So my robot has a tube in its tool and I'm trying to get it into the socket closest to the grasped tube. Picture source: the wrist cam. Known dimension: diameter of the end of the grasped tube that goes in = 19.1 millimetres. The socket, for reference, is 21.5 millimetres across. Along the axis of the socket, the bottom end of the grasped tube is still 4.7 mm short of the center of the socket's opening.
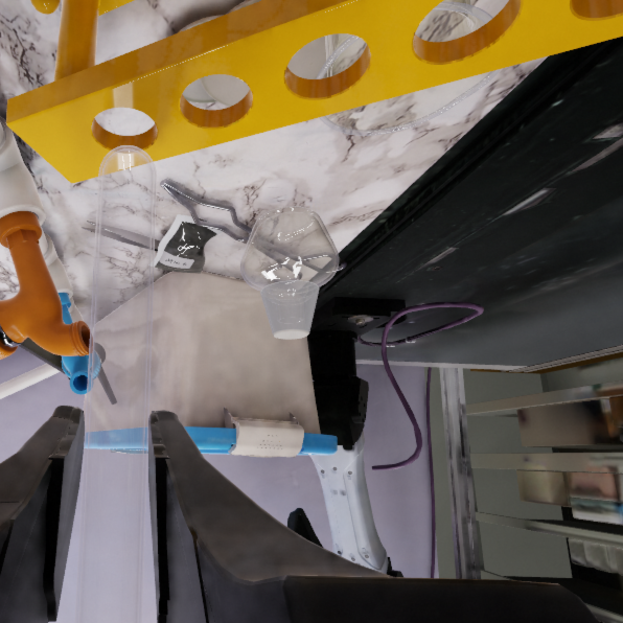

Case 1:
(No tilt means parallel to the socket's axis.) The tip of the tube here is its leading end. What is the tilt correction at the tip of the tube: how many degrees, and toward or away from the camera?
4° away from the camera
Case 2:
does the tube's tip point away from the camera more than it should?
no
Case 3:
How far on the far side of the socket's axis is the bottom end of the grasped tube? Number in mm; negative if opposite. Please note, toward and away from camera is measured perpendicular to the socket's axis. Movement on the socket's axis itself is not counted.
+2.9
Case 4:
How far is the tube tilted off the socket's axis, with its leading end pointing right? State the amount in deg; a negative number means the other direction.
0
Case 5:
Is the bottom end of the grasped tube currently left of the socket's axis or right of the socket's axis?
Right
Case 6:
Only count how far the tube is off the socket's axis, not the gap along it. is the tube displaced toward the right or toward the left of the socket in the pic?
toward the right
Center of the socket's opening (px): (124, 131)
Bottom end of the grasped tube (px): (129, 150)
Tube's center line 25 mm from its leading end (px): (126, 219)
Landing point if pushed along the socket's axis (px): (129, 138)
